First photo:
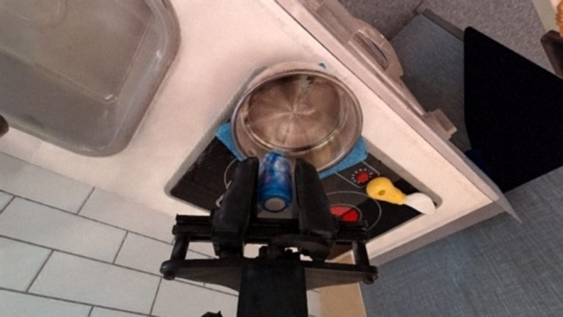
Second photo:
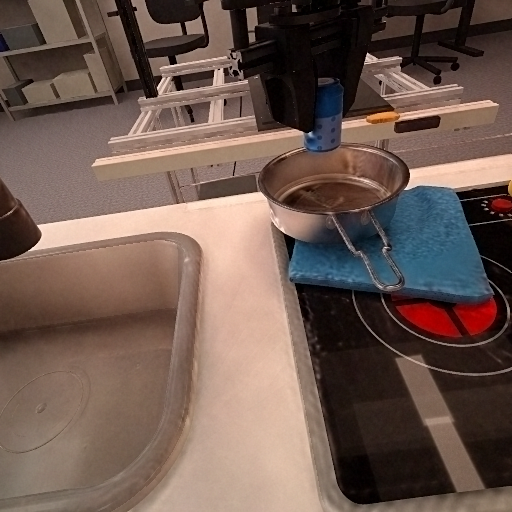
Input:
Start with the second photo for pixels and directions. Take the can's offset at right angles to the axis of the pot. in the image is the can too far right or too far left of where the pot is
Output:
too far left

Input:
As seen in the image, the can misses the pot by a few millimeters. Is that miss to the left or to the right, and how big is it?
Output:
To the left, 5.0 mm

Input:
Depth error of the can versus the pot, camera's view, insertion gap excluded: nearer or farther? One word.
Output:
nearer

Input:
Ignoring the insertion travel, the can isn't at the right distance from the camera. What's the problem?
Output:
It's too close to the camera.
